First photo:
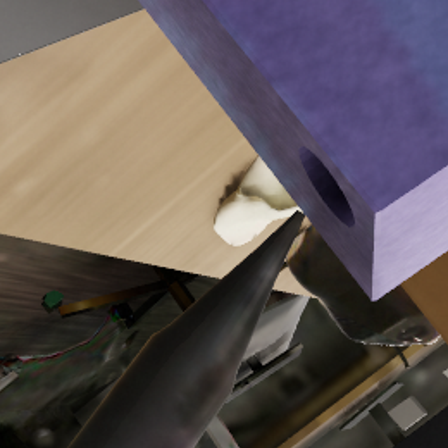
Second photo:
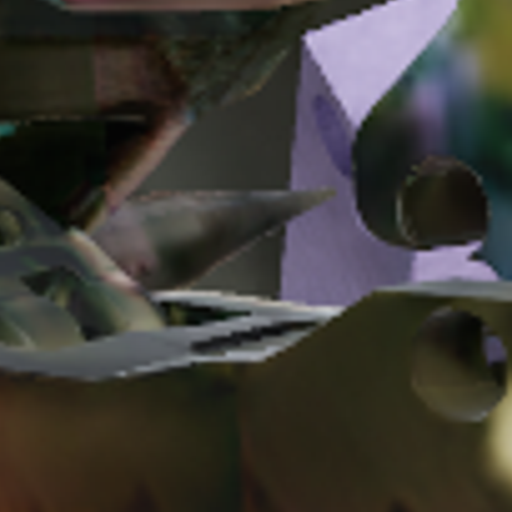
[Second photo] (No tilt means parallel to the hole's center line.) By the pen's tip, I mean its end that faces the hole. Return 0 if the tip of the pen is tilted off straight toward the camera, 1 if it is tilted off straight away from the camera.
1
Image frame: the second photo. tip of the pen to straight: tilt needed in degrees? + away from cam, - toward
-20°
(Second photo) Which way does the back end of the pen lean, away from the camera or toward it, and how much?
Toward the camera, 20 degrees.
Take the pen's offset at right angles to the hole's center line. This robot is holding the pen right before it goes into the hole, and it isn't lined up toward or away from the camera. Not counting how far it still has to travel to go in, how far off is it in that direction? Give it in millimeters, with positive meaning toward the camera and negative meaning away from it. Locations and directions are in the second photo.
+1.1 mm
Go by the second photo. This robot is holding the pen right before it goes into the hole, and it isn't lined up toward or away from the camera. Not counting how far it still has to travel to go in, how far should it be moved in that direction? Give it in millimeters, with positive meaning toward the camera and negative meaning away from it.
-1.1 mm
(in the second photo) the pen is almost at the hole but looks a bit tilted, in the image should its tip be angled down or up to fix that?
its tip should be angled up.
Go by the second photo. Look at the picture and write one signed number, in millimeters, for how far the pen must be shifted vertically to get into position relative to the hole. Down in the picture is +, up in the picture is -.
-5.8 mm
